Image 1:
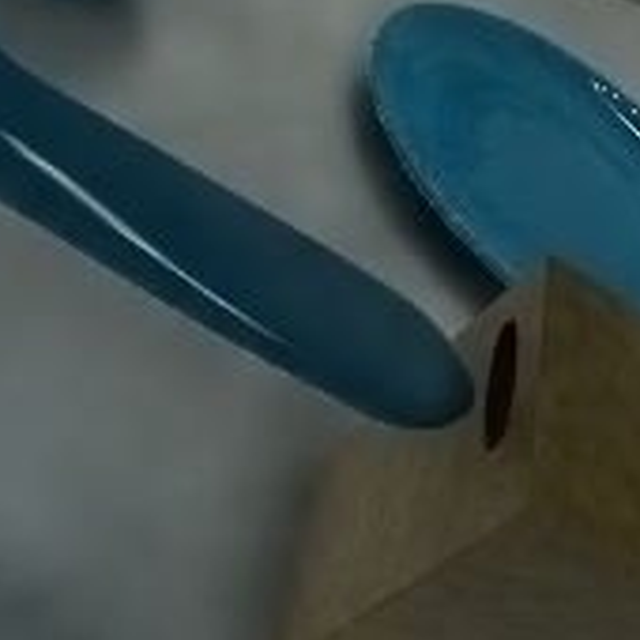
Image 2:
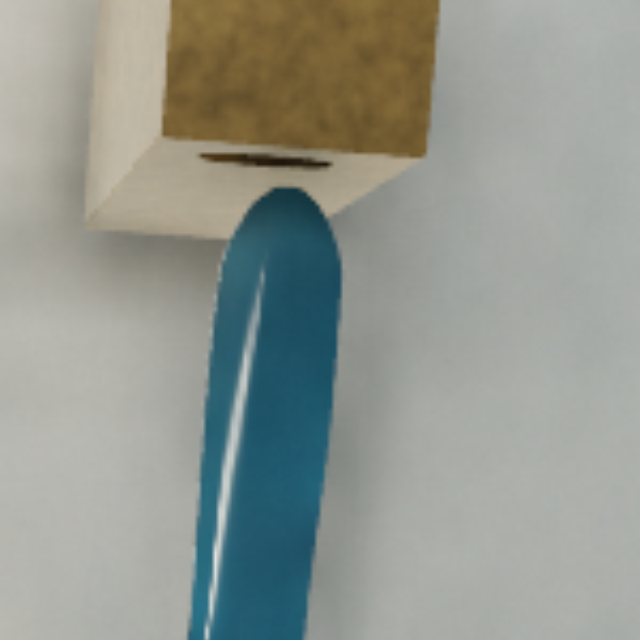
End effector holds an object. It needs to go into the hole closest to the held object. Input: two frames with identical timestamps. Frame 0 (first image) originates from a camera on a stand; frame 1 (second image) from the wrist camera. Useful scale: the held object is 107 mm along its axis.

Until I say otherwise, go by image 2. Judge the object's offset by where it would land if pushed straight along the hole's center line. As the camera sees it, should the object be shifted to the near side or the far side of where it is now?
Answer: the near side
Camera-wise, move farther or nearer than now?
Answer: Nearer
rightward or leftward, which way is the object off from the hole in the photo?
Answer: rightward
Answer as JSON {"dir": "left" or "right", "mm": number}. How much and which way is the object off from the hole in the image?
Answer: {"dir": "right", "mm": 2.5}
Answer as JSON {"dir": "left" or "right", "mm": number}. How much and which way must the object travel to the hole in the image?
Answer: {"dir": "left", "mm": 2.5}
